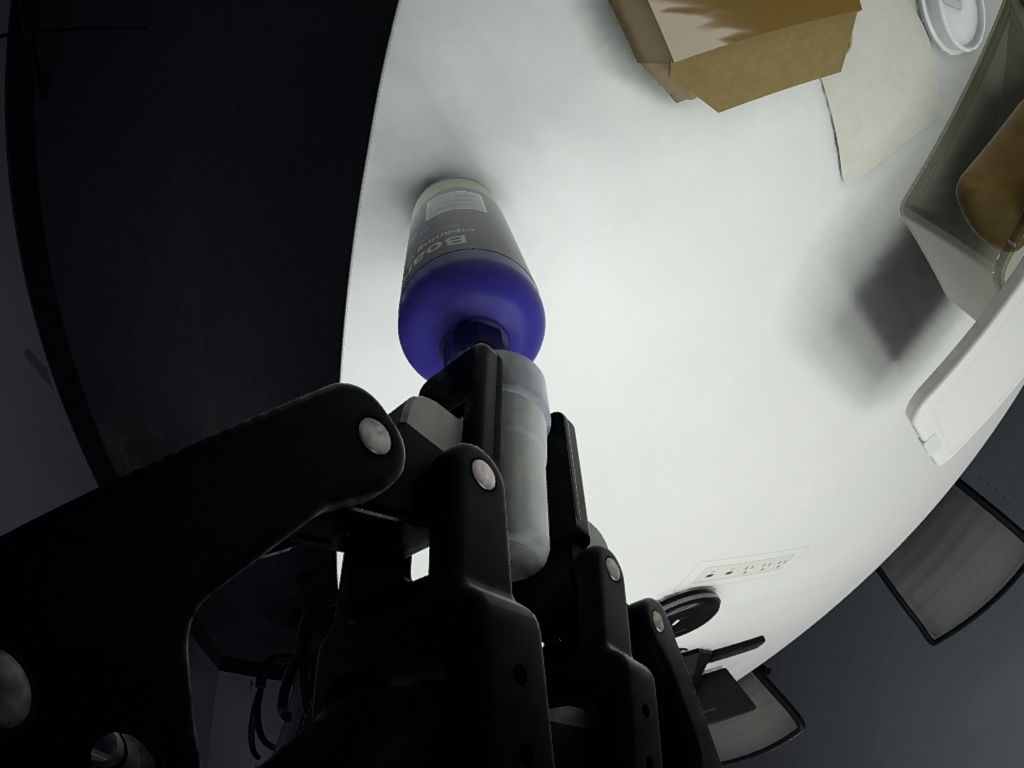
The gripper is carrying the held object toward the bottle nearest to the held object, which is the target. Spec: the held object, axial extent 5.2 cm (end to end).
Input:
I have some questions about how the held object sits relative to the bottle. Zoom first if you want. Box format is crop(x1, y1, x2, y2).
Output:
crop(400, 250, 600, 450)
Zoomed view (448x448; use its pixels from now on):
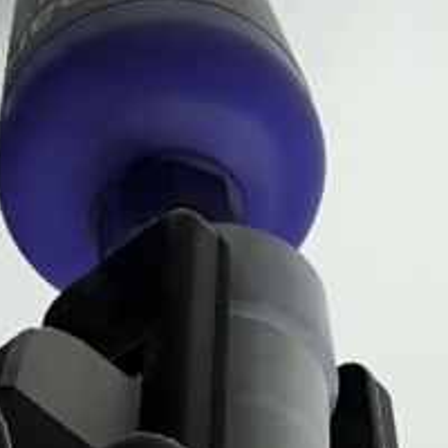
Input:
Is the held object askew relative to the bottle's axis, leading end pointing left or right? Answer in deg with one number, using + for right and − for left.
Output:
7
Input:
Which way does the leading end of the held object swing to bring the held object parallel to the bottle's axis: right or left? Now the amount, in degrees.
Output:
7° left
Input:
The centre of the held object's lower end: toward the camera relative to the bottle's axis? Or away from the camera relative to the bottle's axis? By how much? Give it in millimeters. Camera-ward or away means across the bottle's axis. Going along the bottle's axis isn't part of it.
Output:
3.5 mm toward
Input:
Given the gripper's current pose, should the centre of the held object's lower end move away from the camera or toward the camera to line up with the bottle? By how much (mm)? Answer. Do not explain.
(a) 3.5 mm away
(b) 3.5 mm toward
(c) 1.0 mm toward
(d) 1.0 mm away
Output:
a
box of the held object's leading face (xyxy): [111, 220, 328, 394]
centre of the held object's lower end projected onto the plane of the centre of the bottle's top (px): [204, 238]
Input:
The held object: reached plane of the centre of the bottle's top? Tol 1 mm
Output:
no
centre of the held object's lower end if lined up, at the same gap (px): [188, 342]
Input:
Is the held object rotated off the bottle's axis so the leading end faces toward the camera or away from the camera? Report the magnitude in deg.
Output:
1° away
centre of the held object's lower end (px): [219, 312]
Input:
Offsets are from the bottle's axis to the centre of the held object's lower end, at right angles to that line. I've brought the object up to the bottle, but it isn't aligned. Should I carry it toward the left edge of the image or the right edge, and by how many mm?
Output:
The left edge, 4.2 mm
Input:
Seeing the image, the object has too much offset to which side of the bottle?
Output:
The right
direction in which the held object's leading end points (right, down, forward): [-0.02, -0.59, 0.80]
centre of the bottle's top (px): [176, 266]
